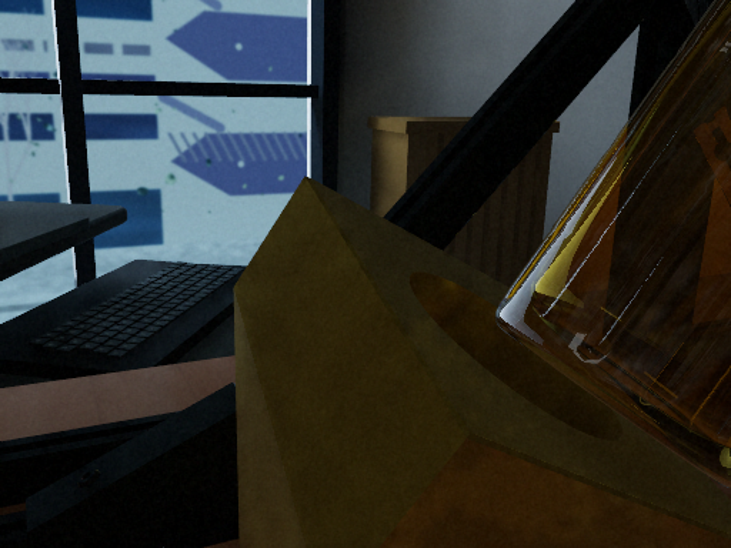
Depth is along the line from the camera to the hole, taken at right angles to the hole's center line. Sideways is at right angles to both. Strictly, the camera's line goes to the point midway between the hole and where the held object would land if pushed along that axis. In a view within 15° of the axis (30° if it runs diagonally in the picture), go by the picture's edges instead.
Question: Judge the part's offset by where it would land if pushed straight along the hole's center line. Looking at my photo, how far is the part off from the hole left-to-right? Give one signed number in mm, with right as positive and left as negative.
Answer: +22.3 mm
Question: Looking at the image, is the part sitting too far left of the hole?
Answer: No
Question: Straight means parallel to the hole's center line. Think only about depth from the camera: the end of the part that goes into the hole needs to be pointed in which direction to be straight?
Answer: Away from the camera
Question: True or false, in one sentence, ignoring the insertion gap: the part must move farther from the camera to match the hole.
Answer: True, it must move farther from the camera.
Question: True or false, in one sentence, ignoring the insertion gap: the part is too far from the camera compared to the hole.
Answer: False, it is not too far from the camera.
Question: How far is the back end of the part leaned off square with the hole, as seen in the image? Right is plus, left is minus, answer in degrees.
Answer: -3.1°
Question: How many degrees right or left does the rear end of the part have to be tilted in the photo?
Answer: 3.1° right.
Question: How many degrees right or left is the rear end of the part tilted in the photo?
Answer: 3.1° left.
